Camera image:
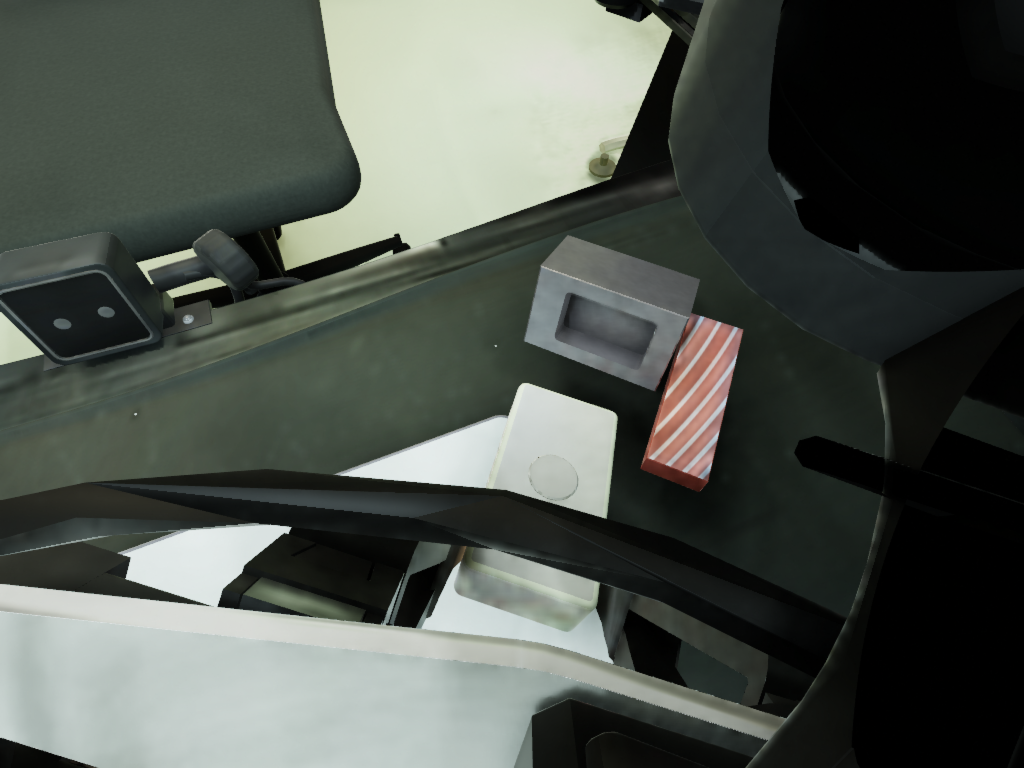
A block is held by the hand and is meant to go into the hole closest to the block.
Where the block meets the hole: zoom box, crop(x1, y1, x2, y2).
crop(270, 90, 760, 580)
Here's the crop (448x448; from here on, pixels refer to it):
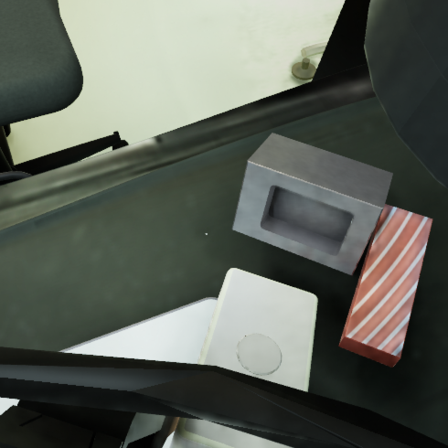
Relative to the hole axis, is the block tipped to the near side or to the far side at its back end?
Far side
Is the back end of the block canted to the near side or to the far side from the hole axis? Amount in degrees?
6° to the far side
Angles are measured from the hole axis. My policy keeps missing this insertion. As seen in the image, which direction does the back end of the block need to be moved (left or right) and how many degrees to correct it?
Left, 10 degrees
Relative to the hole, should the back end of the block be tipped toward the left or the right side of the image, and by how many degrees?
Toward the left side, 10 degrees
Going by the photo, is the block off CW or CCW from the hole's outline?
It's off 5° CW.
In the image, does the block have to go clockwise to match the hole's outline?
No.
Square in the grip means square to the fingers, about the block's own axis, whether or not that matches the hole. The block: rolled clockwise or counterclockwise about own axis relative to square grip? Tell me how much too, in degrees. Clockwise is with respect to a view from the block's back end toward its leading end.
0°
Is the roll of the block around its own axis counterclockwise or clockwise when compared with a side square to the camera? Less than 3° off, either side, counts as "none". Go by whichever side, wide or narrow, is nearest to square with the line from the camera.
Clockwise
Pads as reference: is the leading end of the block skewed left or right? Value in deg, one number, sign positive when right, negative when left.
1
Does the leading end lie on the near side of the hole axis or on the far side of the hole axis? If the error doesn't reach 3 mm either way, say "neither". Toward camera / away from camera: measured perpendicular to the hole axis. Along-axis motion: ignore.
Far side
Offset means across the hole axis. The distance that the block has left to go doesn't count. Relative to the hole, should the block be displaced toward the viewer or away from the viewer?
Toward the viewer
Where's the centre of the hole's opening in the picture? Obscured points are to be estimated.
[304, 221]
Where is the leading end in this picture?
[267, 296]
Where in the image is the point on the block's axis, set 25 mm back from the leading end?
[255, 345]
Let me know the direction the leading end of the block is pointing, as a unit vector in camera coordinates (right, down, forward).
[0.24, -0.69, 0.68]
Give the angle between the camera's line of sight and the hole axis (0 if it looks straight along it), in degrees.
32
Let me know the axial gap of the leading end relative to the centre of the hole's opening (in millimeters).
37.4
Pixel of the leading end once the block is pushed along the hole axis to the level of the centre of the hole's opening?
[291, 248]
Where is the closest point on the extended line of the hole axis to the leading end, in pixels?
[280, 267]
